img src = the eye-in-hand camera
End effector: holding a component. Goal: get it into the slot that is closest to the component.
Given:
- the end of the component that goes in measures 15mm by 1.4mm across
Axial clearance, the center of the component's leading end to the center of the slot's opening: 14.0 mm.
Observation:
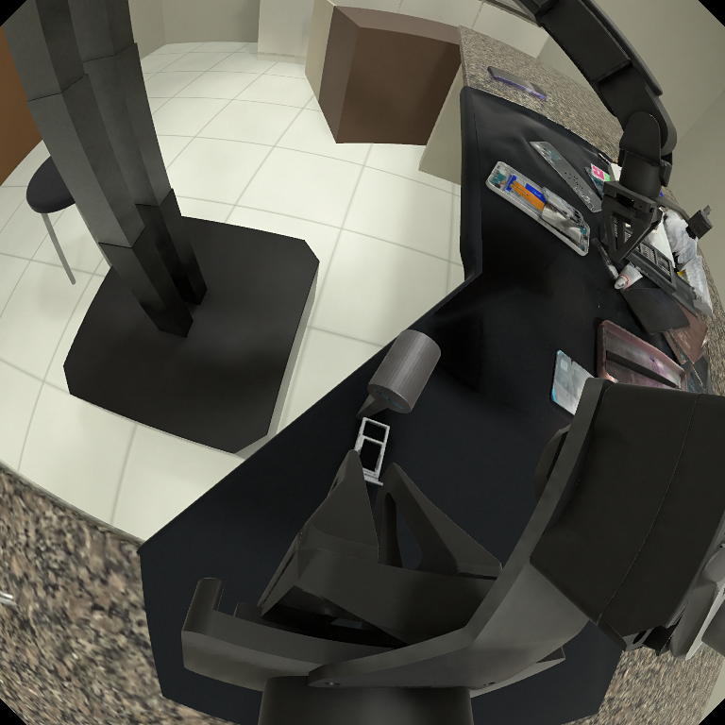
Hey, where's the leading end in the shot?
x=376, y=421
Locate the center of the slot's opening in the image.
x=388, y=399
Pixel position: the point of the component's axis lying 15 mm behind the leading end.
x=370, y=448
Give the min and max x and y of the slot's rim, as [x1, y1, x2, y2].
[375, 390, 401, 407]
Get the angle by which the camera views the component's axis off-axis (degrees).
61
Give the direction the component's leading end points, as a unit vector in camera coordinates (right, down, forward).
[0.22, -0.76, 0.61]
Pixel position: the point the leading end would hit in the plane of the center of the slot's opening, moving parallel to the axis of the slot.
x=389, y=399
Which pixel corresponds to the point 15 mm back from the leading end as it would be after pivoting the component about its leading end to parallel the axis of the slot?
x=361, y=446
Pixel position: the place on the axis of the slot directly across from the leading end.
x=375, y=421
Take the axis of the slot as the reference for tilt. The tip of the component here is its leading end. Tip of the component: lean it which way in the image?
Right
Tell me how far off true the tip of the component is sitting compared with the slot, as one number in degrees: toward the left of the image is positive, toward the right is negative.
15°
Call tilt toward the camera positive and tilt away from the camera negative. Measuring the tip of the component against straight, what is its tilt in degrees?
-14°
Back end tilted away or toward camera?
toward
